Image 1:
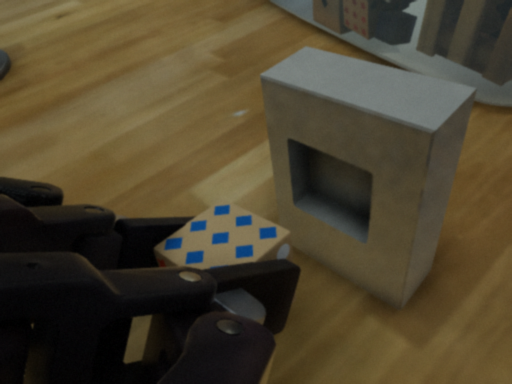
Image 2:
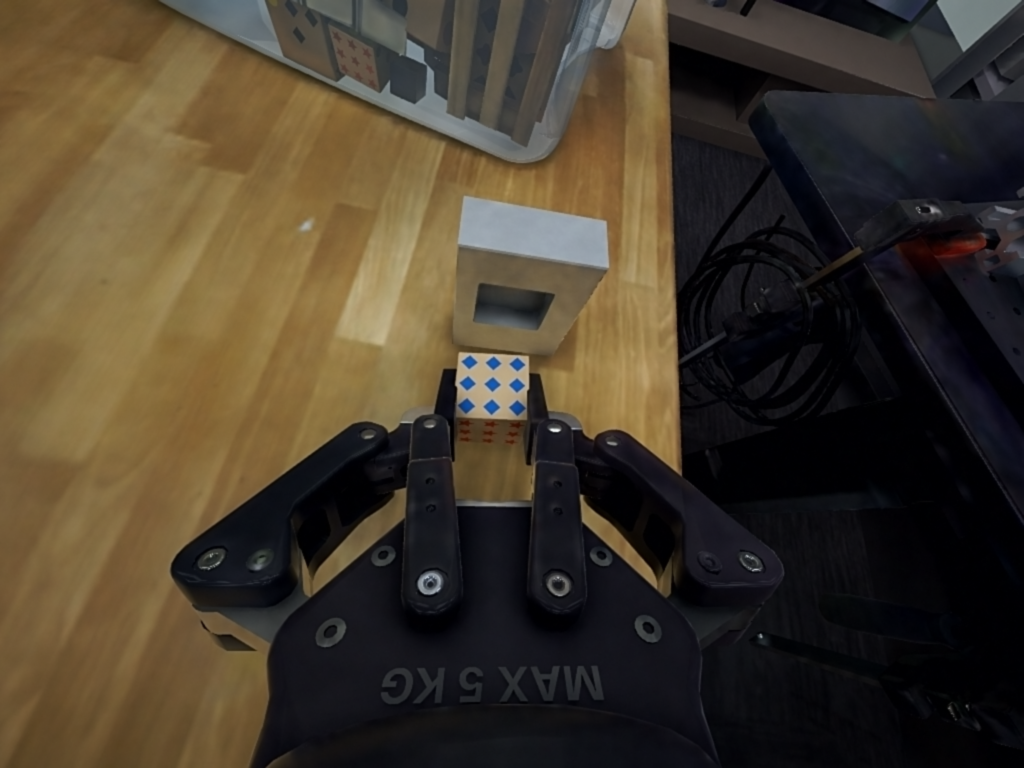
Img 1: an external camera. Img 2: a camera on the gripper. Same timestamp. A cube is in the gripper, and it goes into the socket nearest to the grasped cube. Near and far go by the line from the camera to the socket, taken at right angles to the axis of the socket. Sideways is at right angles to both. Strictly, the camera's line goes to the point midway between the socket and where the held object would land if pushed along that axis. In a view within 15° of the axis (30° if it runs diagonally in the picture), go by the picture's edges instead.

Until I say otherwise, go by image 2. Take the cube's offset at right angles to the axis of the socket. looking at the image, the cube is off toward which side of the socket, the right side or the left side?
the left side
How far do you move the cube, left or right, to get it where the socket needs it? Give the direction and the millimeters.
6.7 mm right
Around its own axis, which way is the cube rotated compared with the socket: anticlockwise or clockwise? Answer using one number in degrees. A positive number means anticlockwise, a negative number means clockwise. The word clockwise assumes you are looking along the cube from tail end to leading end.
+5
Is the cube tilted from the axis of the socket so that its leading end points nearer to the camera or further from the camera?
further
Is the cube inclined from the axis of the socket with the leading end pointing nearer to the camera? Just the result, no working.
no
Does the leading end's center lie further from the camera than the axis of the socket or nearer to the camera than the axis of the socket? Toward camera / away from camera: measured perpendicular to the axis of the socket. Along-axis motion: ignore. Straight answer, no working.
further
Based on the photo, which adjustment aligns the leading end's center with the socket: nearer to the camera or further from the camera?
nearer
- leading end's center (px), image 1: (261, 247)
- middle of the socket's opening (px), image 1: (327, 191)
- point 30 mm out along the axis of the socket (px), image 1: (270, 244)
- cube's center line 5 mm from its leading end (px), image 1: (251, 255)
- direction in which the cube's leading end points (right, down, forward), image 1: [0.70, -0.47, 0.54]
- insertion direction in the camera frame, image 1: [0.68, -0.56, 0.48]
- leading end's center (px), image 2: (493, 369)
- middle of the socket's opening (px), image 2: (511, 309)
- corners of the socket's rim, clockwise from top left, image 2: (478, 282), (556, 293), (538, 330), (472, 322)
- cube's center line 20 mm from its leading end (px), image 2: (490, 409)
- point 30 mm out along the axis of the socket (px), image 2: (508, 367)
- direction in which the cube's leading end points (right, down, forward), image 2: [0.04, -0.89, 0.46]
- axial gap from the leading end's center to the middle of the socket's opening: 28.9 mm
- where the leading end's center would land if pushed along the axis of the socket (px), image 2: (496, 315)
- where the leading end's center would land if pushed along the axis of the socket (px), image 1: (314, 199)
